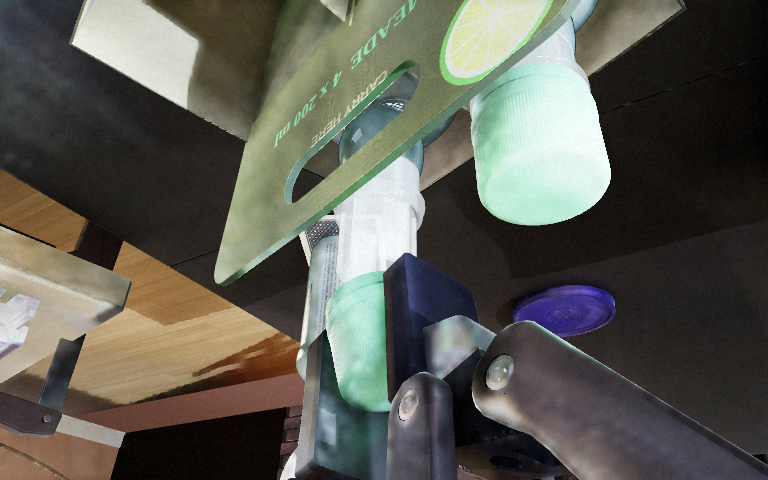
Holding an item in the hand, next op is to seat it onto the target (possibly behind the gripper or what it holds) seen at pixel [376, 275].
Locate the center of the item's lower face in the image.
(375, 305)

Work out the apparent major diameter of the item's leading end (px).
100 px

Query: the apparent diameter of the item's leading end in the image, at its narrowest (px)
63 px

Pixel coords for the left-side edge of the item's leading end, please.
(325, 312)

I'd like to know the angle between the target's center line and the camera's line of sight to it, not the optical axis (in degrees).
60°

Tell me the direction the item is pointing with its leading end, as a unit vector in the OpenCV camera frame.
[-0.21, -0.67, 0.71]

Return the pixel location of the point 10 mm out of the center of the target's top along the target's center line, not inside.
(375, 310)

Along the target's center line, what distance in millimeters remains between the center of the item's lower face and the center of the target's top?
8 mm

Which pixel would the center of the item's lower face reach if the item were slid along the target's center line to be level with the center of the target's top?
(376, 276)

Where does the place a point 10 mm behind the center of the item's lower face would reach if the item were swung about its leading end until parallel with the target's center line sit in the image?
(374, 342)

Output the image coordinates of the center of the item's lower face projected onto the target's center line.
(375, 304)

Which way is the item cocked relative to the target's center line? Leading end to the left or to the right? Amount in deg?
Left, 13°

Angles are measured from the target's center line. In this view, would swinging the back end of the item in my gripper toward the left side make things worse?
No

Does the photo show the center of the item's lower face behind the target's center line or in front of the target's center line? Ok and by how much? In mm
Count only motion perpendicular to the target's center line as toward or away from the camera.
0 mm

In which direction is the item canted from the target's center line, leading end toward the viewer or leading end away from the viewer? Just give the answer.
Away

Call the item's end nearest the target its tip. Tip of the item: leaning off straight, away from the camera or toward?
Away
